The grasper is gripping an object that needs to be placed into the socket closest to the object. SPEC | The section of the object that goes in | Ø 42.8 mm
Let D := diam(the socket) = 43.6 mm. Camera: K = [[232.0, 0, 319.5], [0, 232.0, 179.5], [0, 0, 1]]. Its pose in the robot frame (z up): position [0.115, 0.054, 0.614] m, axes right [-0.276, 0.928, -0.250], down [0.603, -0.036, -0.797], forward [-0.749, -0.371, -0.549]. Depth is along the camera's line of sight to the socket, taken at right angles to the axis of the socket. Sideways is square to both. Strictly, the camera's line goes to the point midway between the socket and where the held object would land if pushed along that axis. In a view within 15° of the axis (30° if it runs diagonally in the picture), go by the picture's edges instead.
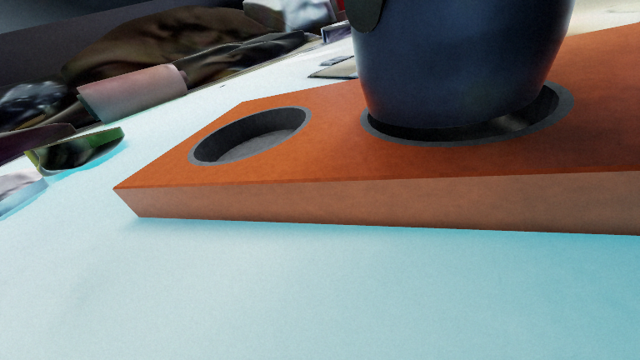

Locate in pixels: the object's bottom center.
(441, 100)
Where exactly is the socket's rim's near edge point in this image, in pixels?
(447, 141)
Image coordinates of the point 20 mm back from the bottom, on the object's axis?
(444, 16)
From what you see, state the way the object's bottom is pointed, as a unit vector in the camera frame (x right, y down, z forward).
[0.25, 0.80, 0.55]
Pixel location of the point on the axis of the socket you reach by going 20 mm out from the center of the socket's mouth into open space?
(452, 16)
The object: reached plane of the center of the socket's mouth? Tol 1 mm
yes
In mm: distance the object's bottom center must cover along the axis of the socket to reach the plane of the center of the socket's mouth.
0.2 mm
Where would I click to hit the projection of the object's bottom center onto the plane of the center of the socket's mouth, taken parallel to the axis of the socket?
(441, 101)
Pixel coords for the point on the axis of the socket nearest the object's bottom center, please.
(447, 102)
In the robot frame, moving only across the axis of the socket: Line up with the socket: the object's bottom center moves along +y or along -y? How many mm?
+y, 1.4 mm
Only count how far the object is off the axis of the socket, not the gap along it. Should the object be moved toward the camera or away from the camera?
toward the camera
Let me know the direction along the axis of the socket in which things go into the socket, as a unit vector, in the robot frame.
[0.00, 0.00, -1.00]
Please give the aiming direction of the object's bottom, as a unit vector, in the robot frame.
[0.00, 0.00, -1.00]
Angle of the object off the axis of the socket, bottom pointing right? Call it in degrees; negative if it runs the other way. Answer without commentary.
0
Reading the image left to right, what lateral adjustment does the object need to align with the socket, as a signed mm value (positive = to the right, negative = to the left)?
+1.7 mm
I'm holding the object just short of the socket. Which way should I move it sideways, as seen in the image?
Right.
